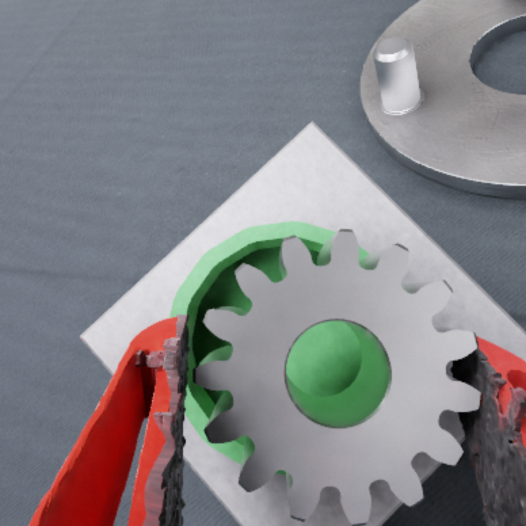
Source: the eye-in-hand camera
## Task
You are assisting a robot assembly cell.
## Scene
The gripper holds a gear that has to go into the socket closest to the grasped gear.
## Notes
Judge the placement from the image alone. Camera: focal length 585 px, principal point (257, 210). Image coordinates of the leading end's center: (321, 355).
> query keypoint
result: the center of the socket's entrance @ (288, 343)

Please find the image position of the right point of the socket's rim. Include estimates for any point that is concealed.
(397, 344)

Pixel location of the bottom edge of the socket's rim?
(289, 458)

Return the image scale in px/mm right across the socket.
4.9

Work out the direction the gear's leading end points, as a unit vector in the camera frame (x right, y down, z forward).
[0.02, 0.15, 0.99]

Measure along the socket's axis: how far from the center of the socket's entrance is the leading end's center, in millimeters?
Hard to tell when looking along the axis: probably 0 to 11 mm. A side view would settle it.

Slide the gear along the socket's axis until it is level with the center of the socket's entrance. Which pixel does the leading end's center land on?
(319, 352)

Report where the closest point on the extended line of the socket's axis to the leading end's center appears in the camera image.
(288, 346)

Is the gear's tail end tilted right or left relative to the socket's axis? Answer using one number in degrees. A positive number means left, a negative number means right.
-1

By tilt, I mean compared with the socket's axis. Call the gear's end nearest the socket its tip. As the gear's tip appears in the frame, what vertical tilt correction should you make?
Tip tilted down

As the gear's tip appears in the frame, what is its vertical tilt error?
Tip tilted up

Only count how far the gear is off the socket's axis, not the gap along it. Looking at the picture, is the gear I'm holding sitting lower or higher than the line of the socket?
lower

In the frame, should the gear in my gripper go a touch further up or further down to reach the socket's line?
up
